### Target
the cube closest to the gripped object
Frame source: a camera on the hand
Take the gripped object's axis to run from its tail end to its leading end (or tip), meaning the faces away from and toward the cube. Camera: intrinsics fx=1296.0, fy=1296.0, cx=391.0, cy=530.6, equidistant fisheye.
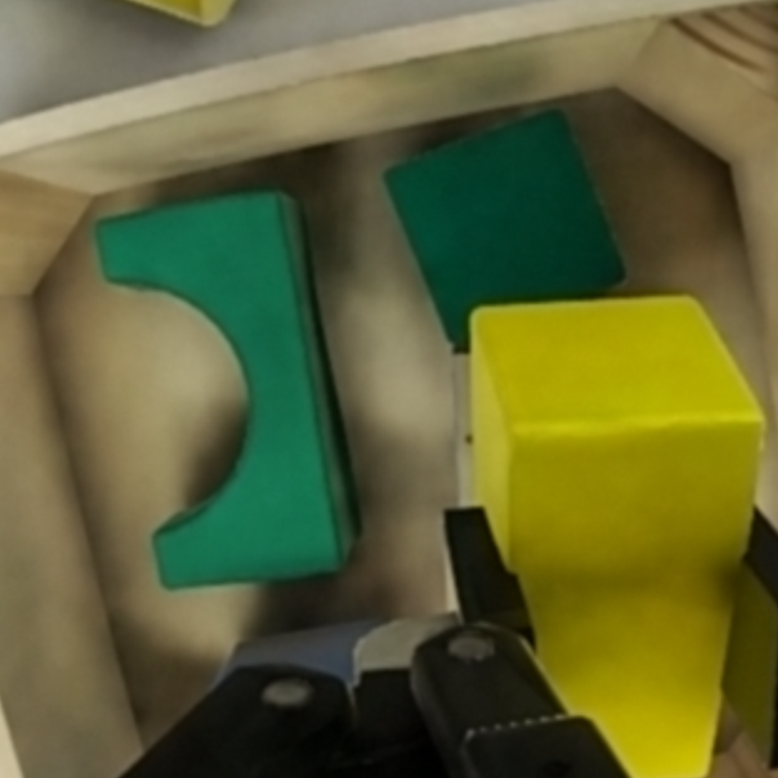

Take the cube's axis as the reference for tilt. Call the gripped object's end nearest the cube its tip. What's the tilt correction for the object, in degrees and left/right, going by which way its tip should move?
5.9° right
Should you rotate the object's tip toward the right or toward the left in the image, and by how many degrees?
Toward the right, 5.9°
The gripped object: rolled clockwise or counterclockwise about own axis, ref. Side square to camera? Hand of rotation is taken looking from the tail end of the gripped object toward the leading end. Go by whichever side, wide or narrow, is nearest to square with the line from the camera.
clockwise
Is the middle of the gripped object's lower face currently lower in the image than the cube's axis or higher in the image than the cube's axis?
lower
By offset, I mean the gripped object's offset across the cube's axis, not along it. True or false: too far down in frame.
True
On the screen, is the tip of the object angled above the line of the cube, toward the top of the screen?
Yes
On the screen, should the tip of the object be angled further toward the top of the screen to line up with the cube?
No
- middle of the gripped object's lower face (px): (577, 490)
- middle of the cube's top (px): (556, 449)
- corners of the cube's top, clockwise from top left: (450, 350), (656, 344), (658, 547), (457, 553)
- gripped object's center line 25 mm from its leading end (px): (611, 611)
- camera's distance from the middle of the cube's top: 19.5 cm
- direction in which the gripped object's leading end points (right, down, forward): [-0.06, -0.62, 0.78]
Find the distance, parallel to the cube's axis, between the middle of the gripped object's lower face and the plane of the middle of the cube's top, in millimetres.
Hard to tell from nearly end-on: roughly 4 to 24 mm. A look from the side would settle it.
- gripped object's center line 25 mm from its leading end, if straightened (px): (596, 524)
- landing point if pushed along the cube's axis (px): (567, 472)
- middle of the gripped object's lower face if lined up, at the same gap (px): (565, 465)
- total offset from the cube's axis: 3.9 mm
